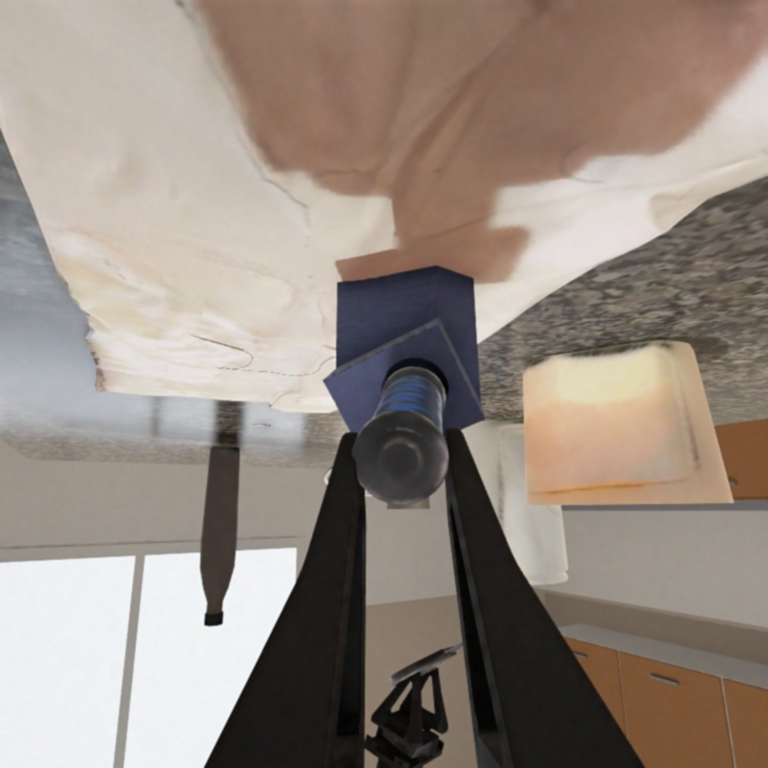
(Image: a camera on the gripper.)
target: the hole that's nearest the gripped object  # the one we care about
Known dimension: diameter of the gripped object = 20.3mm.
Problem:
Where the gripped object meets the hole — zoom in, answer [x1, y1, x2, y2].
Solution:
[300, 290, 520, 510]
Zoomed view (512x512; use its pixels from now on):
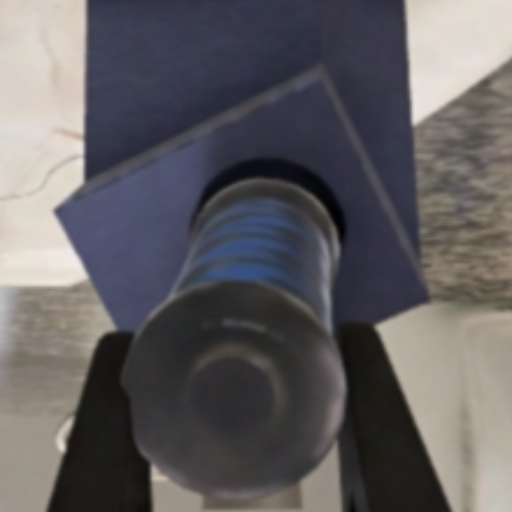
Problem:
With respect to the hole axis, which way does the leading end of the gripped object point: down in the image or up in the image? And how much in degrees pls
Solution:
down, 1°
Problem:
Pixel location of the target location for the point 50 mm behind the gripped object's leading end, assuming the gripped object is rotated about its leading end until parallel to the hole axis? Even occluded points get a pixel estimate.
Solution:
[230, 378]
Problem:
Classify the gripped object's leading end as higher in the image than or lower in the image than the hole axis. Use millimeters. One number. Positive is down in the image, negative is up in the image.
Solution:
-2.1
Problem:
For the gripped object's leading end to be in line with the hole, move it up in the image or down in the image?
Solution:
down
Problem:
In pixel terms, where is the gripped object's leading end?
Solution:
[264, 249]
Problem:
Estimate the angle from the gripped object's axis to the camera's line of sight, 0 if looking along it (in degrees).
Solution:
14°
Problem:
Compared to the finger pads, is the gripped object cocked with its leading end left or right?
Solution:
right
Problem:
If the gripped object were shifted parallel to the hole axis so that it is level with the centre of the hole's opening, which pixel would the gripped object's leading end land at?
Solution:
[271, 221]
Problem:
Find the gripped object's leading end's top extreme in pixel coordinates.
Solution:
[265, 177]
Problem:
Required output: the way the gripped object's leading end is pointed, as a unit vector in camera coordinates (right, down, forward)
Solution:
[0.11, -0.20, 0.97]
